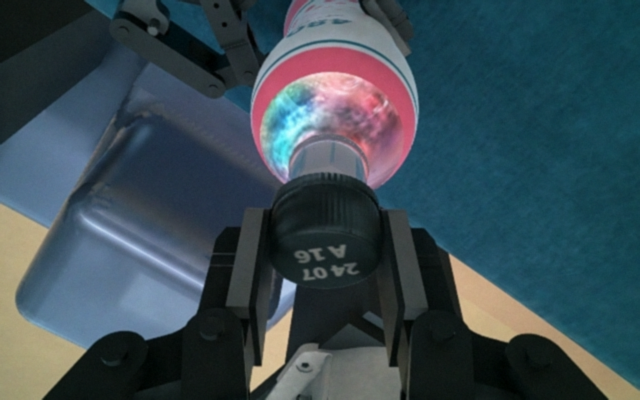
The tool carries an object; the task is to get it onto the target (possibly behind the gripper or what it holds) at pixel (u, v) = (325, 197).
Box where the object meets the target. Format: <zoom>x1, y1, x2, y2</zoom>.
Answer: <zoom>240, 100, 430, 290</zoom>
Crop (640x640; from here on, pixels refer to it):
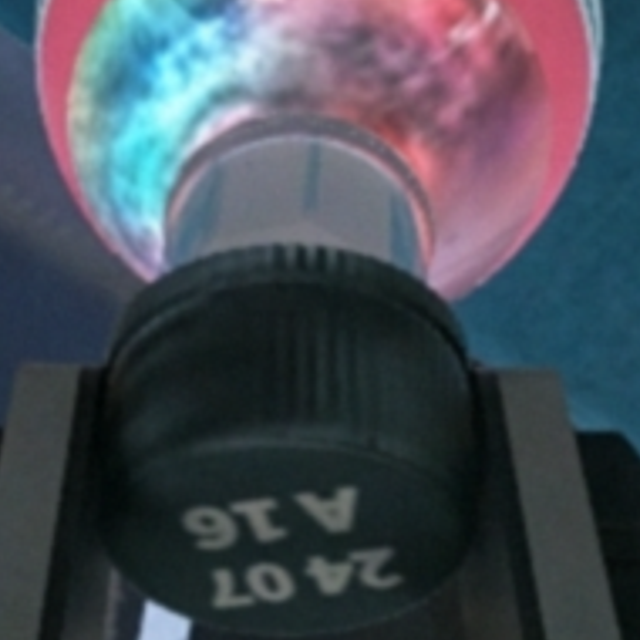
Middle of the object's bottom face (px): [286, 363]
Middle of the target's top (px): [289, 328]
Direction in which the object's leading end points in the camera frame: [0.00, -0.78, 0.63]
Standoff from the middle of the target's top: 11 mm
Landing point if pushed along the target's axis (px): [293, 297]
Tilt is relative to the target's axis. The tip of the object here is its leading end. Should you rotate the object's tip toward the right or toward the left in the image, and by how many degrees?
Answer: Toward the right, 4.9°
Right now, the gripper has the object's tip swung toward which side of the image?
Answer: Left
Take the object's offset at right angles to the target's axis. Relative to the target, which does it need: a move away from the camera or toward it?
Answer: away
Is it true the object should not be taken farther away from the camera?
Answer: No
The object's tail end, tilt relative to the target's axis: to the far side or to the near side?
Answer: Far side
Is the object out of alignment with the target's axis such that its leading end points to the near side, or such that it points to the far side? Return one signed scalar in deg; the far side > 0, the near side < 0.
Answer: -16.9
